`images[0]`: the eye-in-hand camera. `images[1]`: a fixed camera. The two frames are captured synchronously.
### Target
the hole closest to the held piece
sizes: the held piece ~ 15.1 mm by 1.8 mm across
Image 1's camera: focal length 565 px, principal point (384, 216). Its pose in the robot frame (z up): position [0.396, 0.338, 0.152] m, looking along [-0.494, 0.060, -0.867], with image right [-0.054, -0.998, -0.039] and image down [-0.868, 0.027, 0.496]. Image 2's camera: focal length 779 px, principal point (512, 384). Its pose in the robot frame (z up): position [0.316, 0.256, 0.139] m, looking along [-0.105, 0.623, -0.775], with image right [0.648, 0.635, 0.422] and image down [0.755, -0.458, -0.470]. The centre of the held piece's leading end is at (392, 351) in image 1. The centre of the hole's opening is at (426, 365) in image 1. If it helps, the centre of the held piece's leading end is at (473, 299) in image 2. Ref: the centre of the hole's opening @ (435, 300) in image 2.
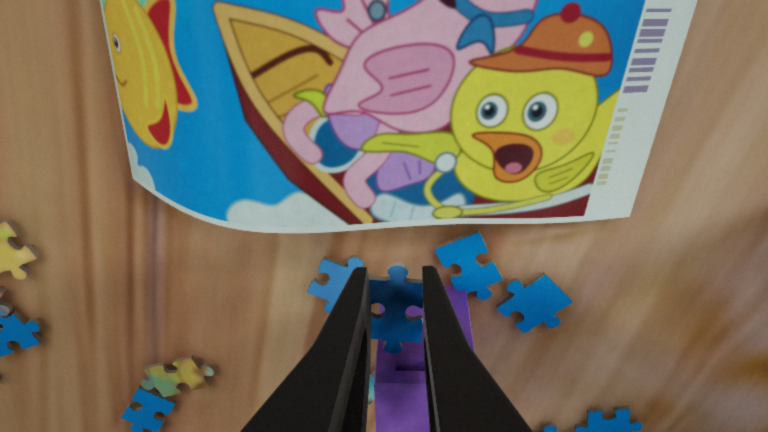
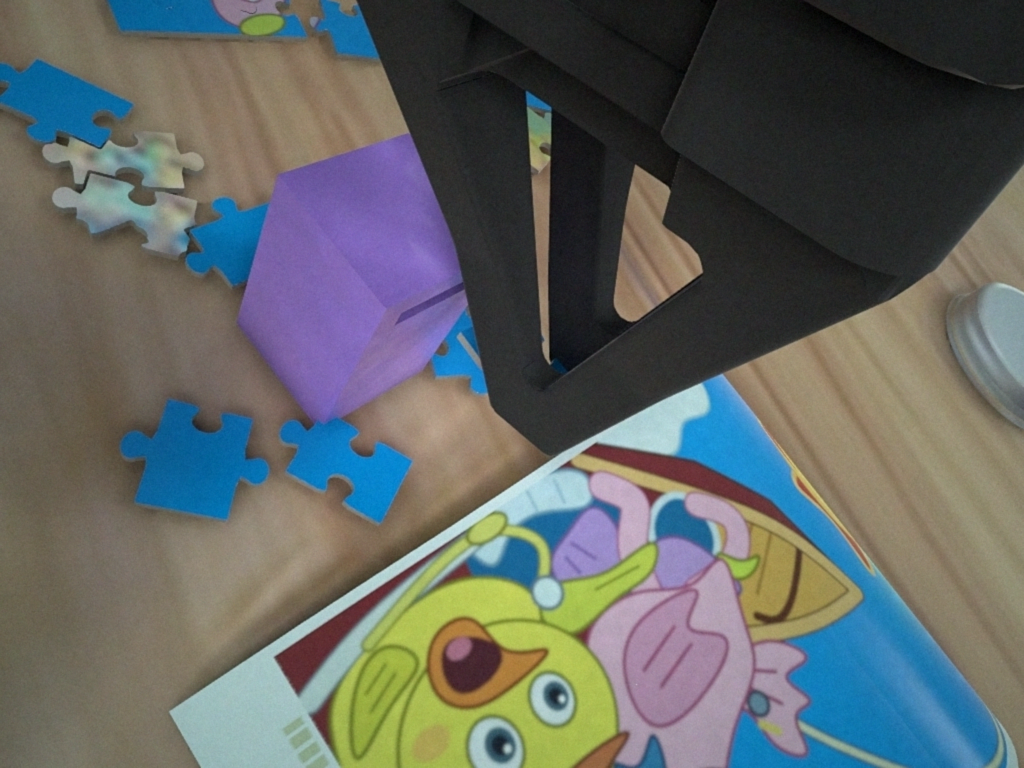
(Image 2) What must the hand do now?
Swing the held piece's tail end 3° right and 3° away from the camera, pivoting on its leading end. Shift the held piece 5.2 mm left and 8.5 mm towards the camera. Then push it straight in.
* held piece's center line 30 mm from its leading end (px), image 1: (398, 264)
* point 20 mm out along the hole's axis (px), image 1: (427, 308)
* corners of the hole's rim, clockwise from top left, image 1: (395, 360), (457, 360), (458, 371), (394, 370)
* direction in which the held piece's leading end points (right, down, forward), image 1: [-0.04, 0.86, 0.51]
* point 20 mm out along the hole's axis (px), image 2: (509, 390)
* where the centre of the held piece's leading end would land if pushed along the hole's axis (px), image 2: (466, 291)
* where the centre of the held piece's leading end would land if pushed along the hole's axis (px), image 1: (392, 356)
